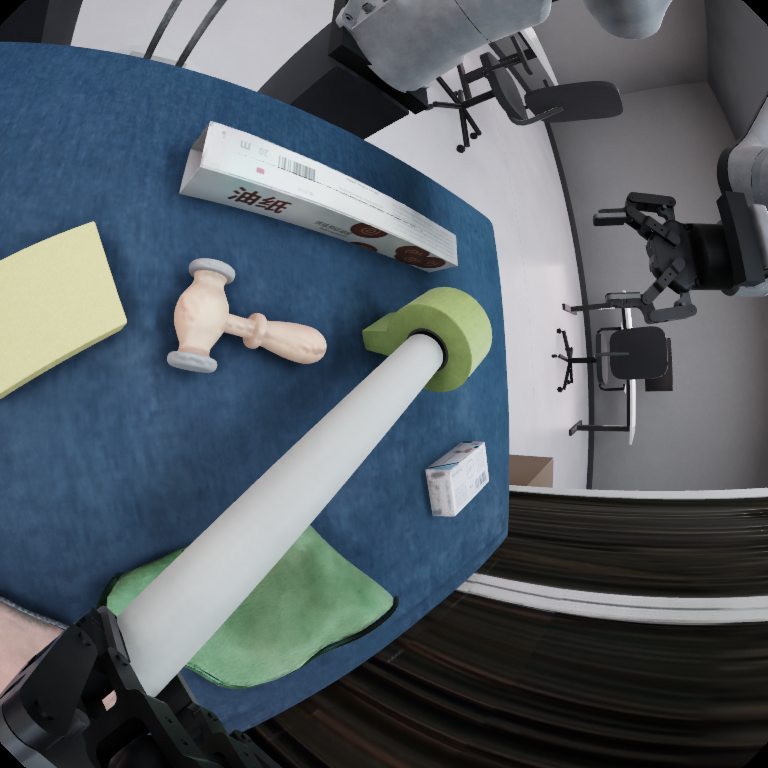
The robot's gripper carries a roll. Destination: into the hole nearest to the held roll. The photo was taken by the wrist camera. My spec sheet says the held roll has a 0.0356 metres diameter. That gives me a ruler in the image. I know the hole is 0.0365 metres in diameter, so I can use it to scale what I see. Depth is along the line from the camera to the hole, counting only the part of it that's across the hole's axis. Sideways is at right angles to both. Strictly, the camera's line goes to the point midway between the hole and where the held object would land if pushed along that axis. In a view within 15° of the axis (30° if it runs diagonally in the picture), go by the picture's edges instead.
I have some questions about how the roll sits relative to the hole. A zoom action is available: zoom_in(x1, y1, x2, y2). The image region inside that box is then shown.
zoom_in(310, 300, 490, 480)
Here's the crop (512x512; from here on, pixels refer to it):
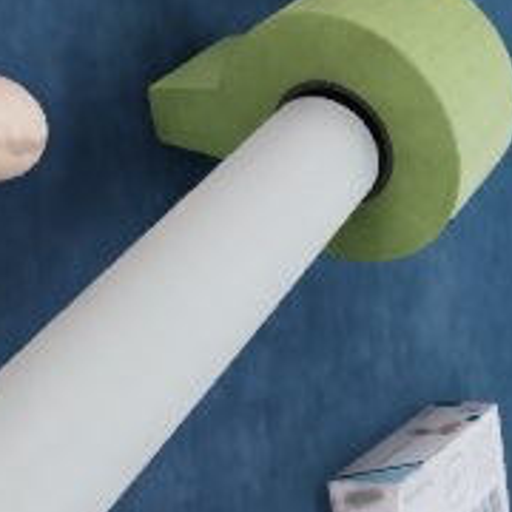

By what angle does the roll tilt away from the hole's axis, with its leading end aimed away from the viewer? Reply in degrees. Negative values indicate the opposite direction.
6

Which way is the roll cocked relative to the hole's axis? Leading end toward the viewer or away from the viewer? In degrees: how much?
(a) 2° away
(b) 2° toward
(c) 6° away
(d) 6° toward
c

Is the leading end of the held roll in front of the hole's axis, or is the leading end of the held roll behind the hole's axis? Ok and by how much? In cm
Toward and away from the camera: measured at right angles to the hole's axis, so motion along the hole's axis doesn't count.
Behind, 0.09 cm

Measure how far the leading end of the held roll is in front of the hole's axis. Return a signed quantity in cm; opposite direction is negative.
-0.09

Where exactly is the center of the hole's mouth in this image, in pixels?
(331, 143)

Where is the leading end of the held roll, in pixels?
(322, 152)

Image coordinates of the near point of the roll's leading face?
(359, 118)

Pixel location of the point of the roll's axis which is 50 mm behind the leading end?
(244, 236)

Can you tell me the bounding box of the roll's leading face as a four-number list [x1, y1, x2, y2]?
[269, 96, 378, 204]

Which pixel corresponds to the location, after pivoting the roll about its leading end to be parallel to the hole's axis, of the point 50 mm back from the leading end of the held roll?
(227, 237)

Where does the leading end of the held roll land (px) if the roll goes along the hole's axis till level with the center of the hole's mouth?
(330, 145)

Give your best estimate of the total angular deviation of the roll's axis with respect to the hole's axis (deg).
6°
